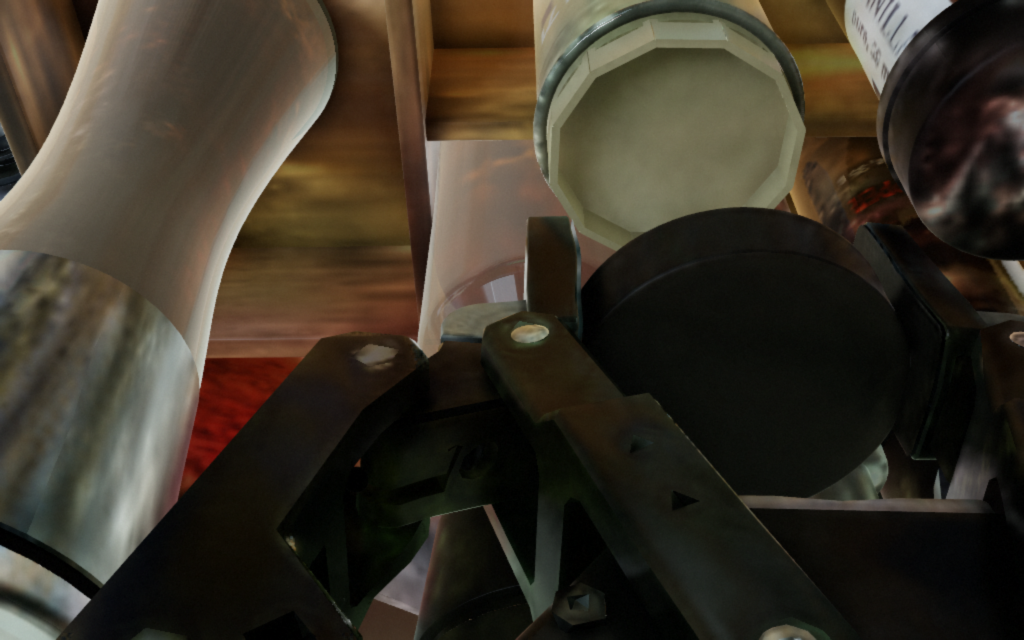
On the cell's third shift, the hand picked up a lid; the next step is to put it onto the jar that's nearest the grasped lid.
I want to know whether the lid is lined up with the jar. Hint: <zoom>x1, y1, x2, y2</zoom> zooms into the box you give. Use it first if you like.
<zoom>390, 0, 1010, 620</zoom>
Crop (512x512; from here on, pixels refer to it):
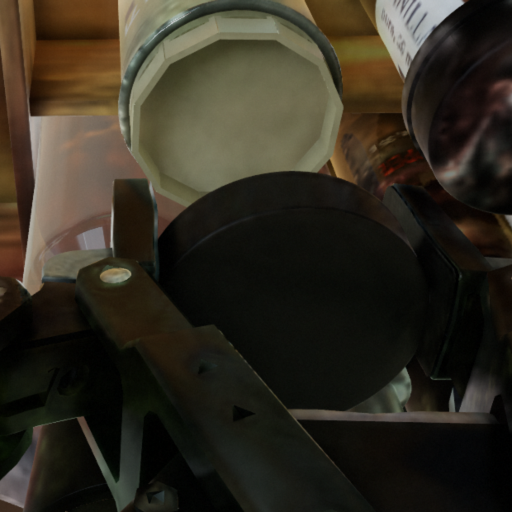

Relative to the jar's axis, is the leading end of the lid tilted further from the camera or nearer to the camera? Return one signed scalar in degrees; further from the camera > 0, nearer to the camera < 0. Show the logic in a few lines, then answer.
If it were straight, the lid would be seen about 42° from end-on
It's seen about 38° from end-on
Its rear end leans 42 - 38 = 4° nearer to the camera, so its leading end points further from the camera
Final answer: +4

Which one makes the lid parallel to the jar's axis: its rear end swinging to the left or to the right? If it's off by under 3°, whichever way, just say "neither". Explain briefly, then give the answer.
Leading end at [274, 288]
10 mm back along its center line: [284, 322]
If it were straight, that would be at [283, 325]
The difference has a component of 1.7 px to the right
At about 5.75 px/mm, that's 1.7 / 5.75 = 0.3 mm
Its rear end leans asin(0.3 / 10) = 2° that way, so its leading end points to the left
Final answer: neither

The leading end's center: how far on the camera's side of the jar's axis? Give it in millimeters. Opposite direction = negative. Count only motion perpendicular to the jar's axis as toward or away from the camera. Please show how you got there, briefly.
Leading end at [274, 288], jar at [235, 130]
Gap along the axis ≈ 34.3 mm
Pushed straight on, it lands at [249, 185]
Its miss has a component of 57.1 px further from the camera
Scale that way ≈ 3.92 px/mm
Offset = 57.1 / 3.92 = 14.6 mm
Final answer: -14.6
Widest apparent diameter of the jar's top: 214 px
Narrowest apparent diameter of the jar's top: 180 px
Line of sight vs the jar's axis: 31°
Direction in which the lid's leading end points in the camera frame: [0.00, -0.57, 0.82]
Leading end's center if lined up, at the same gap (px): [259, 229]
